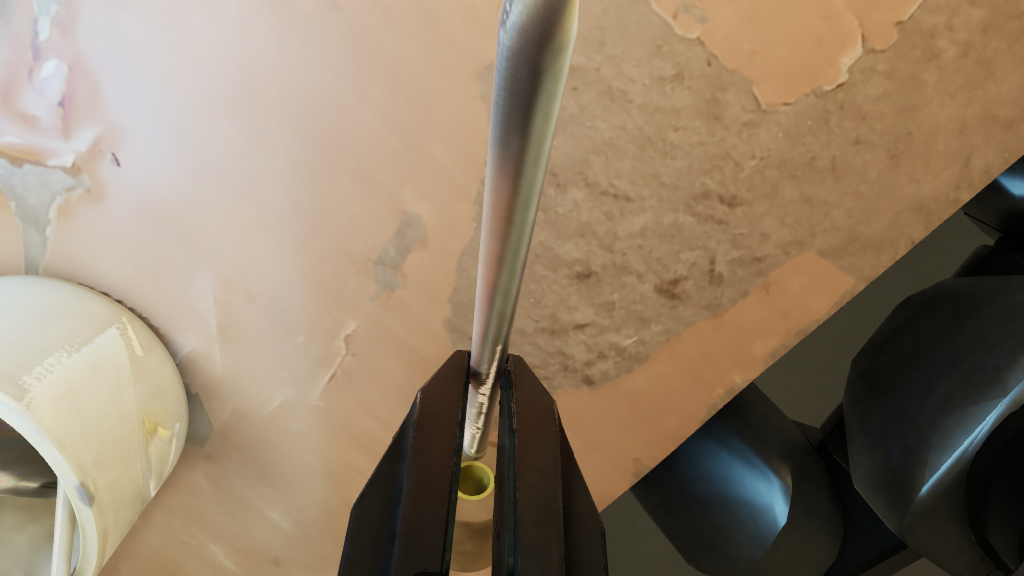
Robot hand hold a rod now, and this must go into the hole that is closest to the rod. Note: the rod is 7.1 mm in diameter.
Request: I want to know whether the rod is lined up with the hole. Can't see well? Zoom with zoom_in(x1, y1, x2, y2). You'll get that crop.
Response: zoom_in(410, 360, 590, 540)
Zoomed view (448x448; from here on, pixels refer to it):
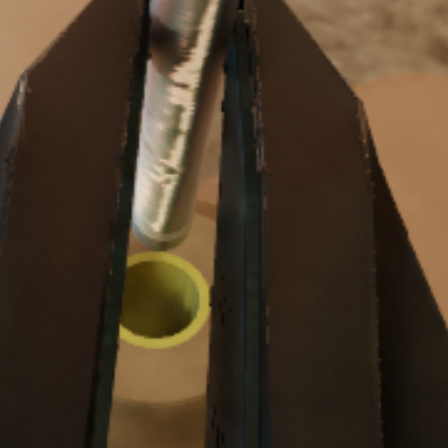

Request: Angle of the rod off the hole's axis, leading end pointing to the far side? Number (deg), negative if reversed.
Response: 24

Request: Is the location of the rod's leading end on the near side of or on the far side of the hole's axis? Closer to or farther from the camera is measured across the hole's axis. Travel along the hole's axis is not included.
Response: far side

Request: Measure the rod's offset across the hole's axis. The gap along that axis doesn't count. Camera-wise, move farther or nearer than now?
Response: Nearer
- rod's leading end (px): (161, 220)
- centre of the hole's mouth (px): (154, 298)
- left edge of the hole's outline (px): (109, 294)
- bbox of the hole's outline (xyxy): [108, 260, 200, 338]
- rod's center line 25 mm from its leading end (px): (169, 167)
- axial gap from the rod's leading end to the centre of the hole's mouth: 13.7 mm
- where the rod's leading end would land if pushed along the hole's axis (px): (154, 288)
